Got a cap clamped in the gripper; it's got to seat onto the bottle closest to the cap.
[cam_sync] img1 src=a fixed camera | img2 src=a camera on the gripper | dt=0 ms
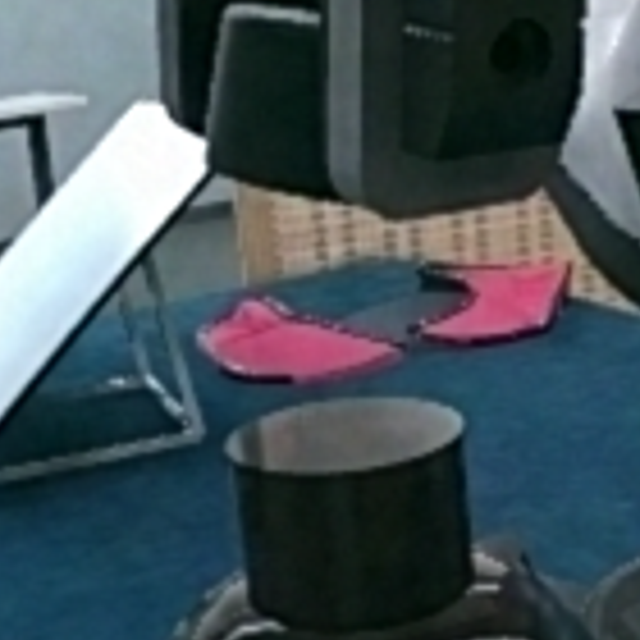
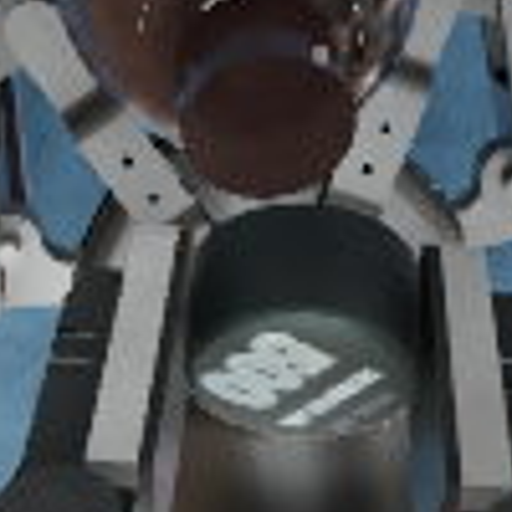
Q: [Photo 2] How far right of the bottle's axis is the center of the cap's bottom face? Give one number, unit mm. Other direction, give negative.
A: 1.2
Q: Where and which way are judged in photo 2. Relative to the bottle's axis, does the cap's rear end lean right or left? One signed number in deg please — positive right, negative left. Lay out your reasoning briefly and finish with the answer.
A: Leading end at [305, 273]
10 mm back along its center line: [302, 341]
If it were straight, that would be at [316, 330]
The difference has a component of 16.1 px left
At about 8.47 px/mm, that's 16.1 / 8.47 = 1.9 mm
Its rear end leans asin(1.9 / 10) = 11° that way, so its leading end points right
Answer: -11
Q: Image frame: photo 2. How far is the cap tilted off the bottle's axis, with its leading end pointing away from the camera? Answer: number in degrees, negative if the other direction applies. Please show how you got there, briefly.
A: If it were straight, the cap would be seen about 43° from end-on
It's seen about 54° from end-on
Its rear end leans 54 - 43 = 11° away from the camera, so its leading end points toward the camera
Answer: -11
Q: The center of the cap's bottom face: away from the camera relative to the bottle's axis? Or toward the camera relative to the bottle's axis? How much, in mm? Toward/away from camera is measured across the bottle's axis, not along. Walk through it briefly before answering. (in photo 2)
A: Photo 2: leading end at [305, 273], bottle at [269, 131]
Photo 1: leading end at [340, 181], bottle at [344, 431]
Let g be the gap along the axis, d the offset away from photo 2's camera, and s the offset to the right in photo 2
s ≈ 1.2 mm
In photo 2 it looks 18.0 mm out along the axis: 0.59 g + 0.81 d = 18.0
In photo 1 it looks 24.7 mm out along the axis: 0.95 g + 0.2 d + 0.23 s = 24.7
Solving: g = 24.8 mm, d = 4.1 mm
Answer: away, 4.1 mm
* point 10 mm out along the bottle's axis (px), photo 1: [333, 335]
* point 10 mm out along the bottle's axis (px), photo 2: [277, 176]
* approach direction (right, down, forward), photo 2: [-0.10, -0.66, 0.75]
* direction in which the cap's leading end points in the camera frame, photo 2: [0.06, -0.80, 0.60]
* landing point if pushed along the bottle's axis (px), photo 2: [282, 153]
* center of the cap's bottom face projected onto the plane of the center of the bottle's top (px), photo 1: [366, 418]
